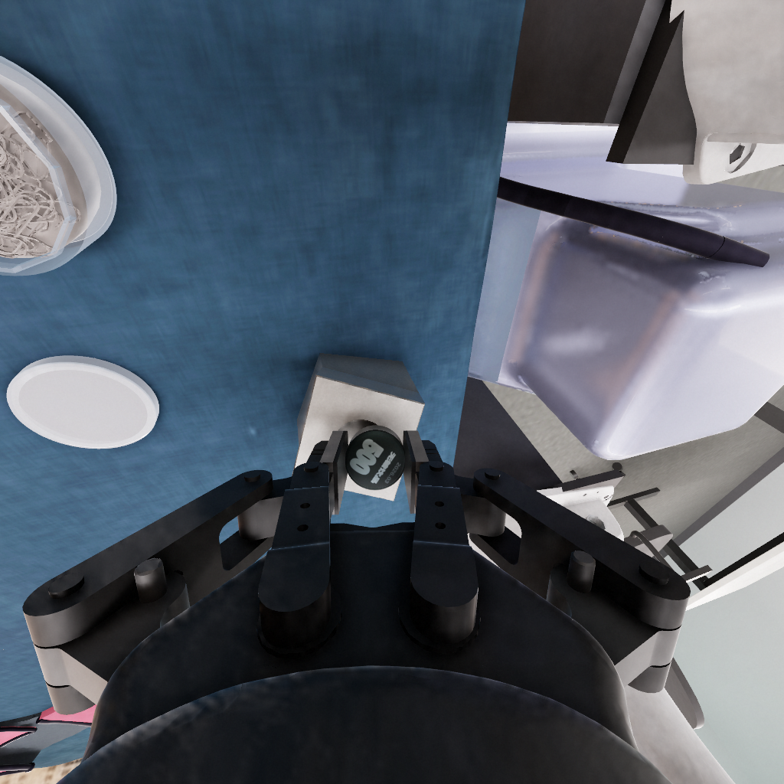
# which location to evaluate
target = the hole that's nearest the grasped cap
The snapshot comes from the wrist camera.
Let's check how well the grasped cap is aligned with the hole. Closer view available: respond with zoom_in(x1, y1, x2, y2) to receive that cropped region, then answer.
zoom_in(330, 390, 470, 530)
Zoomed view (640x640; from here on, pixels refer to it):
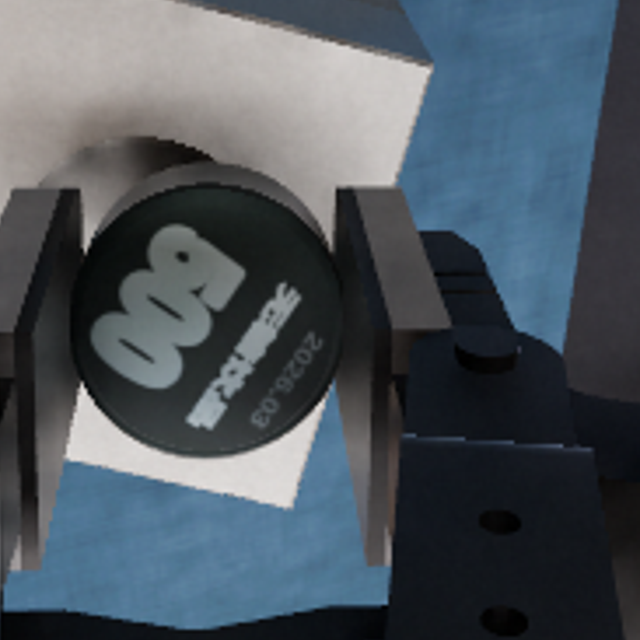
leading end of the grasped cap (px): (209, 288)
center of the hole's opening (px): (140, 255)
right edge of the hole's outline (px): (265, 256)
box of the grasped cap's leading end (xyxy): [81, 161, 336, 414]
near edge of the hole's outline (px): (141, 136)
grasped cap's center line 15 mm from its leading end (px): (208, 323)
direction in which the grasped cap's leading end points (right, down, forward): [-0.04, -0.05, 1.00]
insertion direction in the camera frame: [-0.06, -0.24, 0.97]
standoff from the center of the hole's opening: 9.4 mm
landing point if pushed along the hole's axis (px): (207, 253)
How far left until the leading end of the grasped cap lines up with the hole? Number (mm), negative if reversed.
7.8
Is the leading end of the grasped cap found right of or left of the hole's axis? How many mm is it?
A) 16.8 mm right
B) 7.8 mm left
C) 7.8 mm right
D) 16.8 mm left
C
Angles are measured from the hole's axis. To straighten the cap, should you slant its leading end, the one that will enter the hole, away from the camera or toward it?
toward
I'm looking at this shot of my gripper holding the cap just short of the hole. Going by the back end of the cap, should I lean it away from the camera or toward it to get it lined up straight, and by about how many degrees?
Away from the camera, 11.3°
